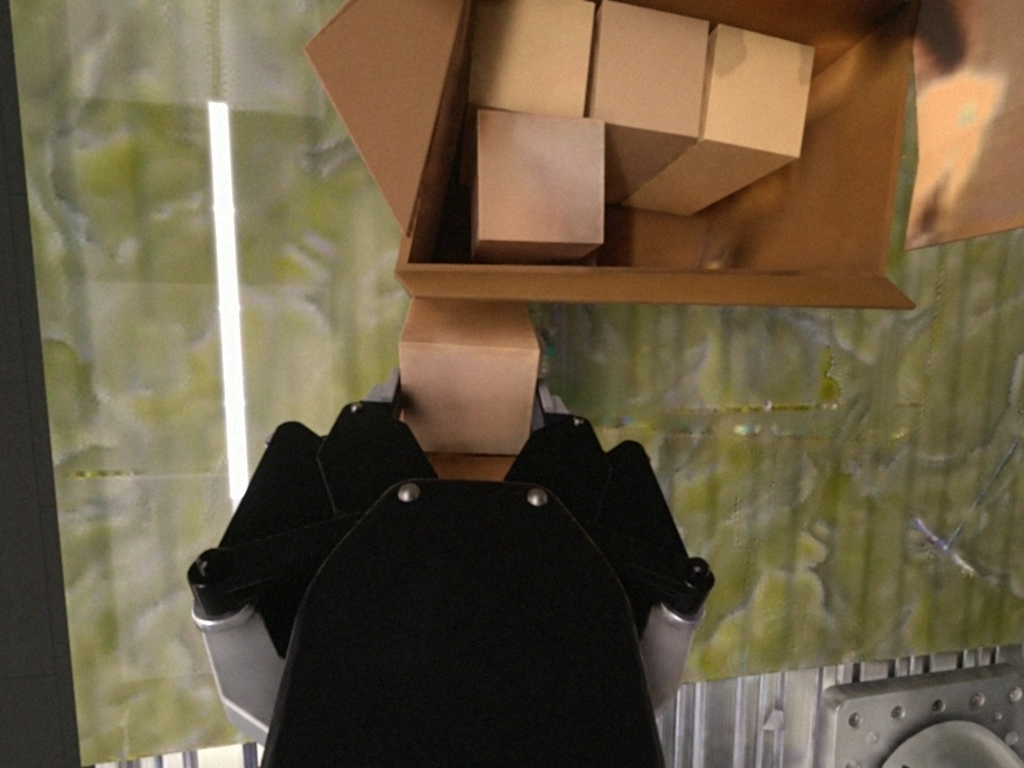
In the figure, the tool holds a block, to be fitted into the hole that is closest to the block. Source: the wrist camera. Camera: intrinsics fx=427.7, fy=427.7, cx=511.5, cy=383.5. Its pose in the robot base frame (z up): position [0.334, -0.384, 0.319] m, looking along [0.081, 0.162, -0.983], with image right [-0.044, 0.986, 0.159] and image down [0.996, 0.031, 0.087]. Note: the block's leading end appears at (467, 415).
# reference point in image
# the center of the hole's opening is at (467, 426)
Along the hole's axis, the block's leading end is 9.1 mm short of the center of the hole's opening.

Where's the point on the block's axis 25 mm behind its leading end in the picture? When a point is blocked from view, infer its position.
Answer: (469, 375)

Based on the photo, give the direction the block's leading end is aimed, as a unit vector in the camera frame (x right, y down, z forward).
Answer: [-0.10, 0.84, 0.54]

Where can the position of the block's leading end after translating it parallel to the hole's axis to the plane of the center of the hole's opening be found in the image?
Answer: (466, 430)

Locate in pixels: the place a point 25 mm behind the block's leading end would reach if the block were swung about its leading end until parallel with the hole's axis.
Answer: (469, 372)

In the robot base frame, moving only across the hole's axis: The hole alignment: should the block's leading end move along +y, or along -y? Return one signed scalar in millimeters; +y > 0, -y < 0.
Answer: 1

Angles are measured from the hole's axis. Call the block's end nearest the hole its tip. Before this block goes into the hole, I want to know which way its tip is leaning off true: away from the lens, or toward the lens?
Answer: Away from the lens

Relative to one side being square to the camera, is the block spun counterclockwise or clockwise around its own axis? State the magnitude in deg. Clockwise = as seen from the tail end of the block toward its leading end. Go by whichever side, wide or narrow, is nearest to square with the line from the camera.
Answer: 1° counterclockwise

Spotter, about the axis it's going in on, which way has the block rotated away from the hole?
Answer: Clockwise

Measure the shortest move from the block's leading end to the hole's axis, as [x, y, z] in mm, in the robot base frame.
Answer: [-1.6, 0.8, -4.6]

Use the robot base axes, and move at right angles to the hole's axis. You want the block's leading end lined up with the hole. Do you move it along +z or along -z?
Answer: -z

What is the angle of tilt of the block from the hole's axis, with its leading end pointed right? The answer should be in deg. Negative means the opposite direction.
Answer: 0

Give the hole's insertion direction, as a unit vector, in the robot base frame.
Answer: [0.94, 0.00, -0.33]

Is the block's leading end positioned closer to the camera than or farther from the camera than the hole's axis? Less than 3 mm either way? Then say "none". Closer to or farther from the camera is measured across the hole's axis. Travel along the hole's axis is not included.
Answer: Closer
